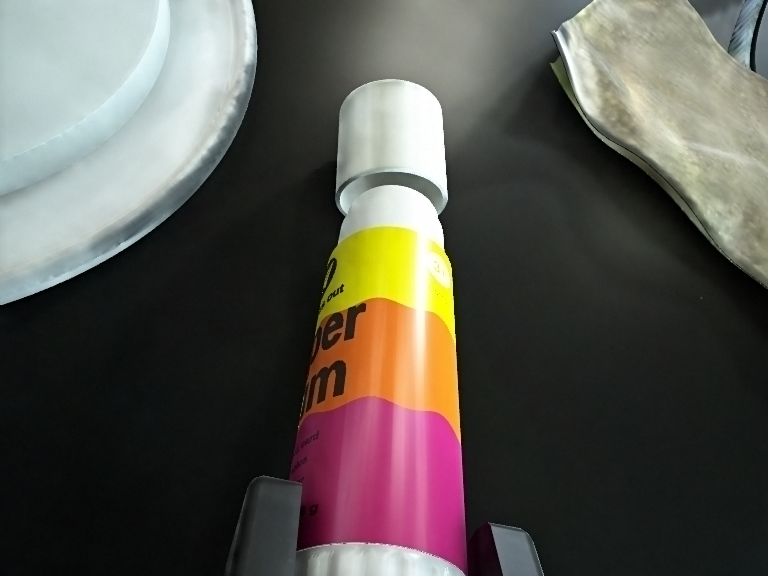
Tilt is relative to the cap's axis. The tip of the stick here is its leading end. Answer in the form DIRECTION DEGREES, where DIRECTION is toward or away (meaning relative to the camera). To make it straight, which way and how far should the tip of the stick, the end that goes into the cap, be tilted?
toward 22

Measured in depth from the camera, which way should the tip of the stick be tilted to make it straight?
Toward the camera

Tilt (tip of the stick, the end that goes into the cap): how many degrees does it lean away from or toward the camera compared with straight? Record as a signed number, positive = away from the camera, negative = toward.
22°

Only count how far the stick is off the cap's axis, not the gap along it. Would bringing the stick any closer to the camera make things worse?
Yes

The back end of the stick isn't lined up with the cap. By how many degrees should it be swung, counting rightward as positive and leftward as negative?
+3°

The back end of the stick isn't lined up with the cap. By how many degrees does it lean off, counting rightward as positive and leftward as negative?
-3°

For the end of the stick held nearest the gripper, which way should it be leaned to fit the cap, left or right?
right
